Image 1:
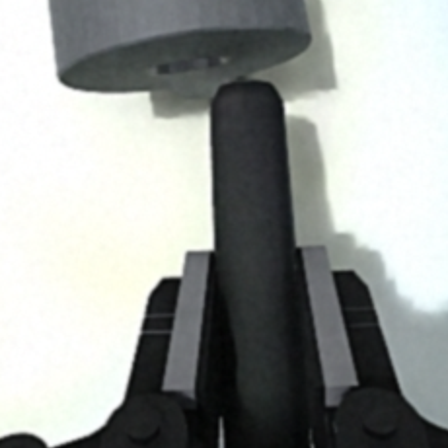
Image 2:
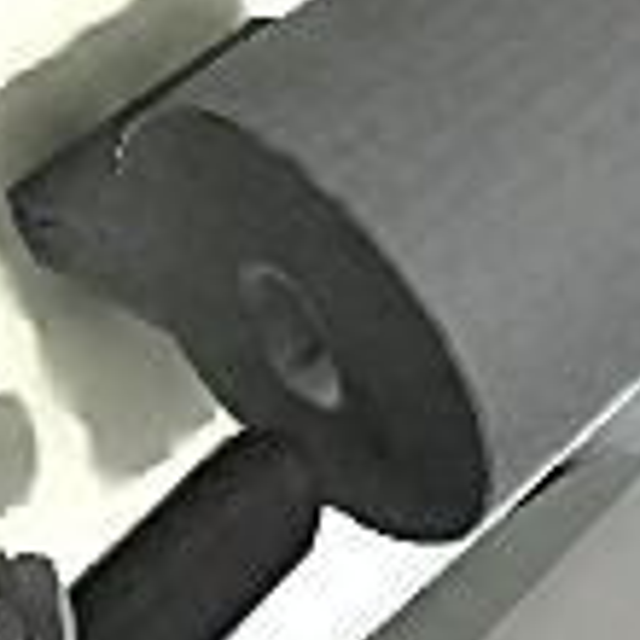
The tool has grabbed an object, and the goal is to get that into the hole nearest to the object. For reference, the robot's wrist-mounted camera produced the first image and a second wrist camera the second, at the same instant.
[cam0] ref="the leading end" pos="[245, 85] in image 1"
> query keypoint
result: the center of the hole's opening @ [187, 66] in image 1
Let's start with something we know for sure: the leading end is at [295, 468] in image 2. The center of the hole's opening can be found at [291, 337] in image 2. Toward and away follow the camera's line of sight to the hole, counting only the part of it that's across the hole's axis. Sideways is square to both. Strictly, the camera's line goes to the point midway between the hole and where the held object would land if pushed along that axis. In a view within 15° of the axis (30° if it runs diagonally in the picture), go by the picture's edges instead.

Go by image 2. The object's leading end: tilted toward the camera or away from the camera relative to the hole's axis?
away

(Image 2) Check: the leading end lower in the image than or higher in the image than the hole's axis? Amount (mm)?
lower, 11.9 mm

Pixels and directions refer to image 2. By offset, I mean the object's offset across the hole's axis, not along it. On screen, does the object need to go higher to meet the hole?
Yes

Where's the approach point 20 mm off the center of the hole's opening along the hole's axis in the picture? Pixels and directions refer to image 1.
[200, 148]

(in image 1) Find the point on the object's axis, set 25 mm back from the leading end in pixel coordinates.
[251, 190]

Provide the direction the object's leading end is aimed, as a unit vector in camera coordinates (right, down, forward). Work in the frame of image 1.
[-0.04, -0.91, 0.40]

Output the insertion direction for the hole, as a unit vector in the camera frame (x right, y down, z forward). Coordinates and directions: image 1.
[-0.16, -0.97, 0.16]

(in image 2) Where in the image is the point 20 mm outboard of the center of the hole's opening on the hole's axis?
[161, 439]

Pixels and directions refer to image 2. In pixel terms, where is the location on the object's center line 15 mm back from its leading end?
[218, 544]

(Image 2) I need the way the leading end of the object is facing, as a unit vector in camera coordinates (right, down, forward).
[0.60, -0.43, 0.67]

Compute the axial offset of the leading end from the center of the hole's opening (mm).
7.4 mm

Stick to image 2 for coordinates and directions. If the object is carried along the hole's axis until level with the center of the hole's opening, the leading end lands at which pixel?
[340, 430]

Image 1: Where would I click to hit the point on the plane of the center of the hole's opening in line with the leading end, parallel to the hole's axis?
[240, 54]

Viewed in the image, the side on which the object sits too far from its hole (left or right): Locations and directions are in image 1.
Right

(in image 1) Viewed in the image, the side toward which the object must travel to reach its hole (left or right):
Left

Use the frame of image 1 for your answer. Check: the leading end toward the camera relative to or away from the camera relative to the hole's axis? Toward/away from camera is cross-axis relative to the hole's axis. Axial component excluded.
toward
